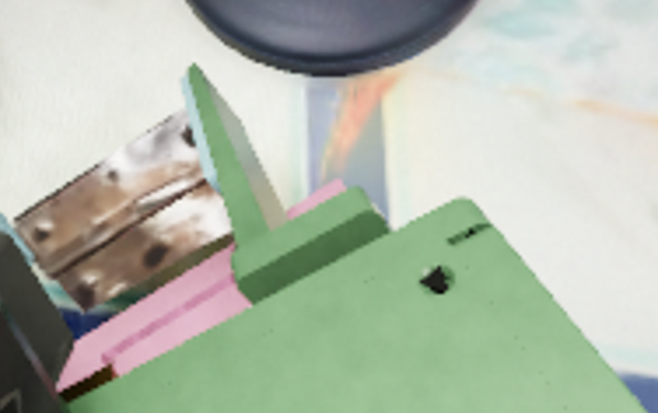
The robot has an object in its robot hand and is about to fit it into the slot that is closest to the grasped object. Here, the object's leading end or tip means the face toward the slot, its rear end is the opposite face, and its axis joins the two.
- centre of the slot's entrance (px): (204, 295)
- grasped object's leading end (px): (177, 261)
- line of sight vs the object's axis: 63.3 degrees
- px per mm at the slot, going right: 3.4
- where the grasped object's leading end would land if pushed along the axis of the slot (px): (195, 284)
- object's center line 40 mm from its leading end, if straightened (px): (99, 160)
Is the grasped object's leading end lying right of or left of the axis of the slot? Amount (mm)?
0 mm
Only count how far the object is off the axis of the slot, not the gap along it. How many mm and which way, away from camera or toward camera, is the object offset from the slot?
8 mm away from the camera.
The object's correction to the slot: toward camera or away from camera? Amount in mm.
Toward camera, 8 mm.
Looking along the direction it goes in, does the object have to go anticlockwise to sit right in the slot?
Yes
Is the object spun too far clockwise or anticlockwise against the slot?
clockwise
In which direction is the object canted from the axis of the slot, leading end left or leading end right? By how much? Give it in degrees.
left, 1.4 degrees
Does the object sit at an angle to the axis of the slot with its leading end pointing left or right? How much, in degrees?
left, 1.4 degrees
